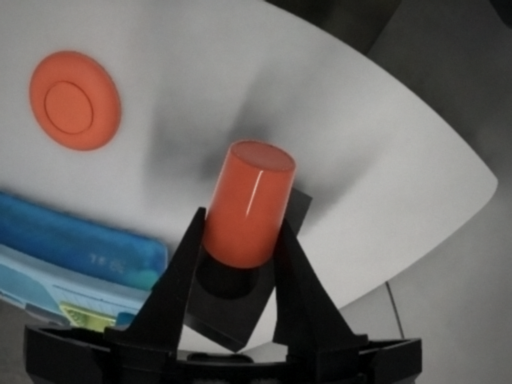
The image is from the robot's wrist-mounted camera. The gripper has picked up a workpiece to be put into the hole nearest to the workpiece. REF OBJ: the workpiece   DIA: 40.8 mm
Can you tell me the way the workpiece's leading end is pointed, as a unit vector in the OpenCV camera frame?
[-0.25, 0.81, 0.52]
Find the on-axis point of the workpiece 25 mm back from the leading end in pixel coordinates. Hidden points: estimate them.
[248, 204]
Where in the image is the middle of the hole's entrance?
[227, 268]
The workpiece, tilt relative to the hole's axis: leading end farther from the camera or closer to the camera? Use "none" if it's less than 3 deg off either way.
closer
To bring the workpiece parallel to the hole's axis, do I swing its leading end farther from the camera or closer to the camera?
farther
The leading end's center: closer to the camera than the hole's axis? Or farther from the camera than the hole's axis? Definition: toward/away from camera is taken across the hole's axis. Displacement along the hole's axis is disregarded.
farther
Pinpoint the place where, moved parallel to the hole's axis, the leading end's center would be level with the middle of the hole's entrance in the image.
[229, 262]
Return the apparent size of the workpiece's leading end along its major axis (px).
73
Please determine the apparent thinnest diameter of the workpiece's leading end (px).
50
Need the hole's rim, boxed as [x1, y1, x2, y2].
[194, 241, 259, 299]
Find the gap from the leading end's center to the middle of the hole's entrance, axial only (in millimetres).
27
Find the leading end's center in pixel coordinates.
[238, 239]
